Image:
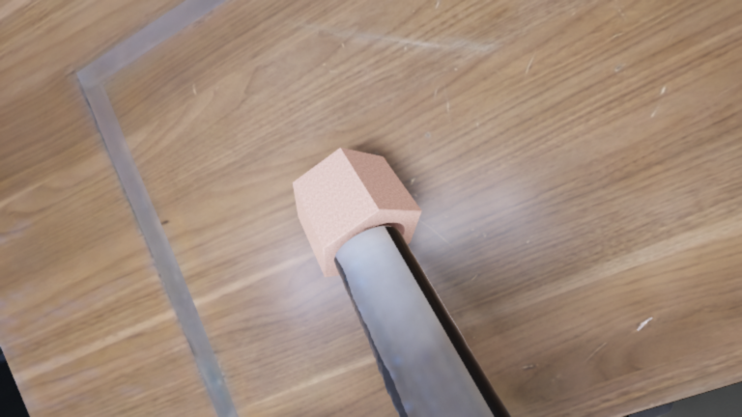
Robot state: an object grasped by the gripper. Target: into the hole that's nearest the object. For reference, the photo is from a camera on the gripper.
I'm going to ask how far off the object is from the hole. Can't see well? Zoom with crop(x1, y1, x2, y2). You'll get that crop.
crop(280, 157, 540, 417)
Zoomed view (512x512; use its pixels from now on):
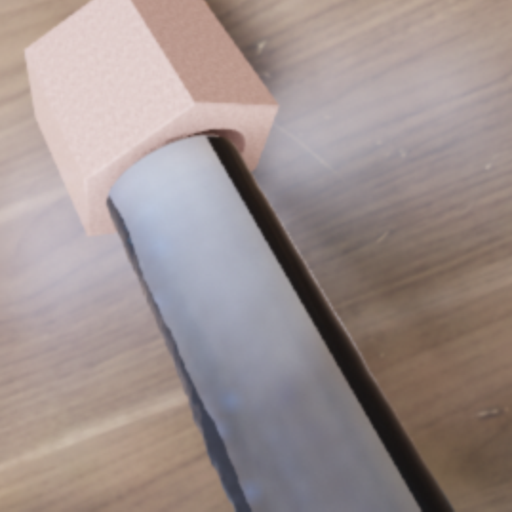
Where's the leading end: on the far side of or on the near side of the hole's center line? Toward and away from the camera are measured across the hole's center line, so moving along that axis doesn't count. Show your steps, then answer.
Leading end at (171, 174), hole at (182, 173)
Gap along the axis ≈ 1.7 mm
Pushed straight in, it lands at (168, 170)
Its miss has a component of 9.0 px to the near side
Scale that way ≈ 1.26 px/mm
Offset = 9.0 / 1.26 = 7.1 mm
Answer: Near side
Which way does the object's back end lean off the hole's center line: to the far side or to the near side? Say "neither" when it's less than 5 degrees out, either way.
neither
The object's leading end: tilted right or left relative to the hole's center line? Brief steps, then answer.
Leading end at (171, 174)
50 mm back along its center line: (243, 315)
If it were straight, that would be at (247, 313)
The difference has a component of 4.7 px left
At about 3.48 px/mm, that's 4.7 / 3.48 = 1.4 mm
Its back end leans asin(1.4 / 50) = 2° that way, so its leading end points right
Answer: Right
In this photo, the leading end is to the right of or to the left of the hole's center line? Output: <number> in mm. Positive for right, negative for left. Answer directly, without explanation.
-3.5
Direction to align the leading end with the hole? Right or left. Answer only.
Right
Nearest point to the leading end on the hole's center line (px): (184, 177)
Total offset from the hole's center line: 7.9 mm
